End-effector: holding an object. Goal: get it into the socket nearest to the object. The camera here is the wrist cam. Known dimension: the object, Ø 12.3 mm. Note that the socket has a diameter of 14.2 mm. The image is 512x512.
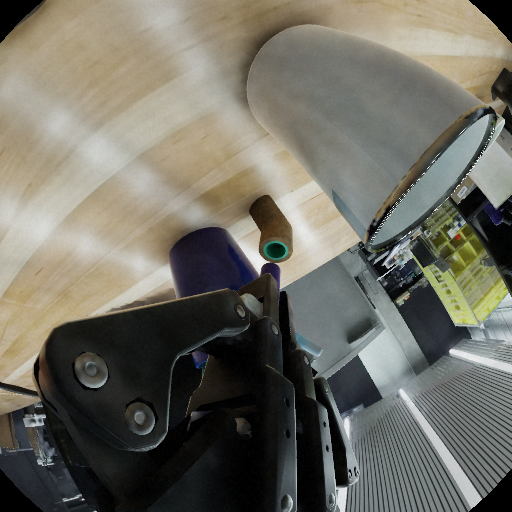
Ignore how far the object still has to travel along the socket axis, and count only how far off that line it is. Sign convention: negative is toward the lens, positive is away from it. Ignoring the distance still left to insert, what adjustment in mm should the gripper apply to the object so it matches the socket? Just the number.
4.8
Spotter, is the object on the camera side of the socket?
Yes
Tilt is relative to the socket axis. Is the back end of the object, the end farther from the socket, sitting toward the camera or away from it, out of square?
Toward the camera
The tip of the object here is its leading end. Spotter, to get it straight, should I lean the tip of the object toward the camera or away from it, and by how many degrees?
Toward the camera, 10°
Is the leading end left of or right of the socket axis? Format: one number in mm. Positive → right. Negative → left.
-2.2
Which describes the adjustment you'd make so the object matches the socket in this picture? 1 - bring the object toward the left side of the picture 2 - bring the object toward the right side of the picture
2
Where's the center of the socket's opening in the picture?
(275, 250)
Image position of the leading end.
(270, 270)
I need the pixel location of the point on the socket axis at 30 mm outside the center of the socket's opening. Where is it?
(273, 282)
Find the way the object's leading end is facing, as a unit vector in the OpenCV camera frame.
[0.11, -0.54, 0.83]
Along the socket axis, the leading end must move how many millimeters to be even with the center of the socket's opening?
24.2 mm
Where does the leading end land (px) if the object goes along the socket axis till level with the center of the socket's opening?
(273, 245)
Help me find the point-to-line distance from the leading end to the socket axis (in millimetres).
5.3 mm
